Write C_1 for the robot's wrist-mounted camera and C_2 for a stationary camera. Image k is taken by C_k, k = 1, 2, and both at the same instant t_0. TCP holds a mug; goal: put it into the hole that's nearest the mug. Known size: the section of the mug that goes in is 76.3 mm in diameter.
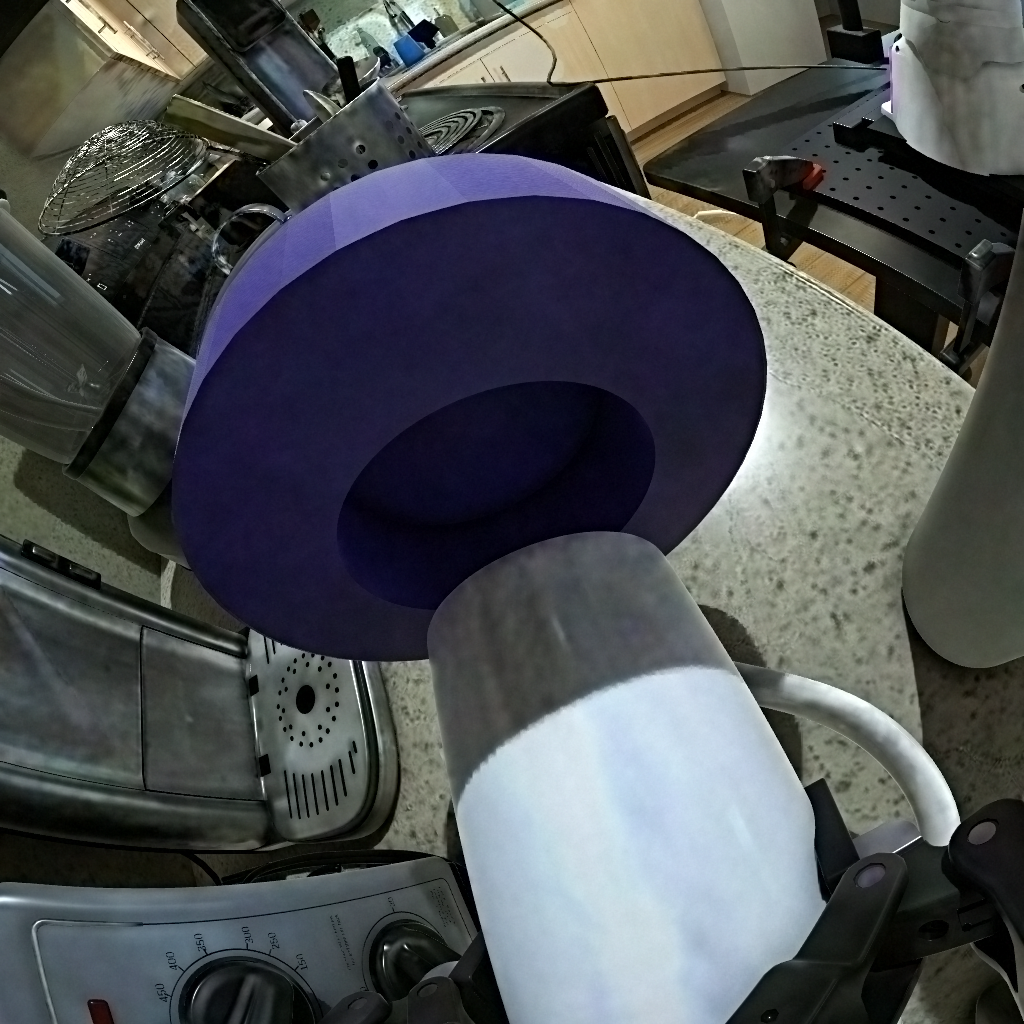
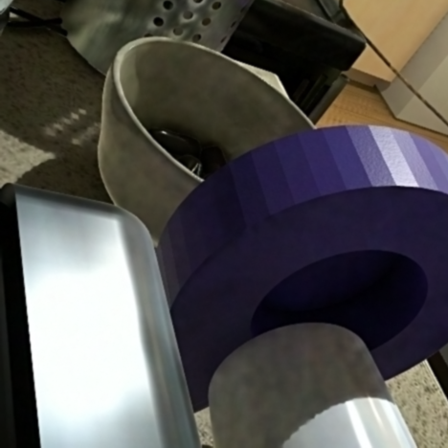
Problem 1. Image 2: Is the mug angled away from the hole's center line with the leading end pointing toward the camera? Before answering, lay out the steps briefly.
If it were straight, the mug would be seen about 59° from end-on
It's seen about 56° from end-on
Its tail end leans 59 - 56 = 3° toward the camera, so its leading end points away from the camera
Final answer: no
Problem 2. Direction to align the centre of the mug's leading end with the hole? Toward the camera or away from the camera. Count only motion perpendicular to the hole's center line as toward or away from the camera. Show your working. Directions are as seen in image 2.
Image 2: leading end at [288, 372], hole at [341, 312]
Image 1: leading end at [547, 605], hole at [506, 520]
Let g be the gap along the axis, d the offset away from image 2's camera, and s the offset to the right in image 2
s ≈ -29.7 mm
In image 2 it looks 16.8 mm out along the axis: 0.83 g + 0.55 d + 0.03 s = 16.8
In image 1 it looks 1.3 mm across the axis (right is positive): 0.87 d + 0.49 s = 1.3
Solving: g = 9.2 mm, d = 18.2 mm
Final answer: toward
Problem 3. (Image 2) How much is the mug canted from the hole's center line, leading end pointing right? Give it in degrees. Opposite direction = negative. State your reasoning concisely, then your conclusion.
Leading end at [288, 372]
30 mm back along its center line: [306, 430]
If it were straight, that would be at [305, 432]
The difference has a component of 1.5 px right
At about 2.44 px/mm, that's 1.5 / 2.44 = 0.6 mm
Its tail end leans asin(0.6 / 30) = 1° that way, so its leading end points left
Final answer: -1
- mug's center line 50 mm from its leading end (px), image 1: [609, 769]
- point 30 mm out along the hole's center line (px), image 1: [552, 628]
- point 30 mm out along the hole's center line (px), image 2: [362, 370]
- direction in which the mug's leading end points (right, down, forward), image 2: [-0.31, -0.67, 0.68]
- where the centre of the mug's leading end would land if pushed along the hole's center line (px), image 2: [283, 355]
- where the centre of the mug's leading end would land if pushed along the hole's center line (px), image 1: [536, 580]
